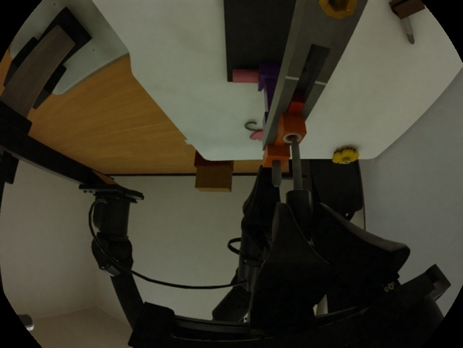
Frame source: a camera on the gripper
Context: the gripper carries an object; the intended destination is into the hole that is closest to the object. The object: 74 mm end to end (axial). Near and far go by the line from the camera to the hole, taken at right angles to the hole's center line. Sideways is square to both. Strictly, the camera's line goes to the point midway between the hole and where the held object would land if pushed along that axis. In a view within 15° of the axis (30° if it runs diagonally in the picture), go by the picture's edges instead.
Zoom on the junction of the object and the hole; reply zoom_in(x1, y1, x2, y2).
zoom_in(250, 80, 350, 180)
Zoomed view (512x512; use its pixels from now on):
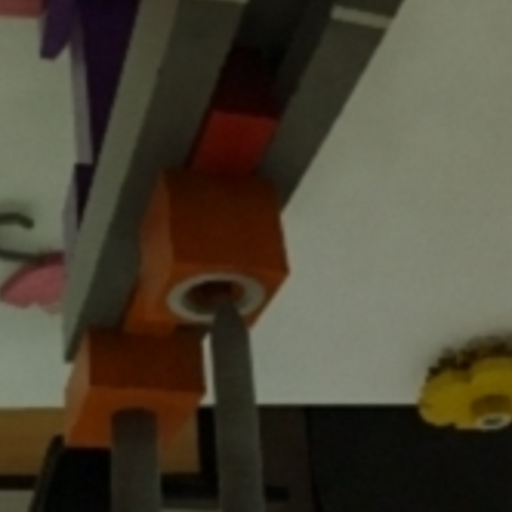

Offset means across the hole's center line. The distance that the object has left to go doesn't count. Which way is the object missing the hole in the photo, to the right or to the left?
It's missing it to the right.

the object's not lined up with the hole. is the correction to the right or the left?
to the left
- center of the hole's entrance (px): (215, 298)
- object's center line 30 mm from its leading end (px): (241, 498)
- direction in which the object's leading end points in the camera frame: [0.05, -0.96, 0.29]
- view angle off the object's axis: 62.1°
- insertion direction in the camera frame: [0.05, -0.95, 0.30]
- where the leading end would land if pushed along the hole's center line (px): (224, 289)
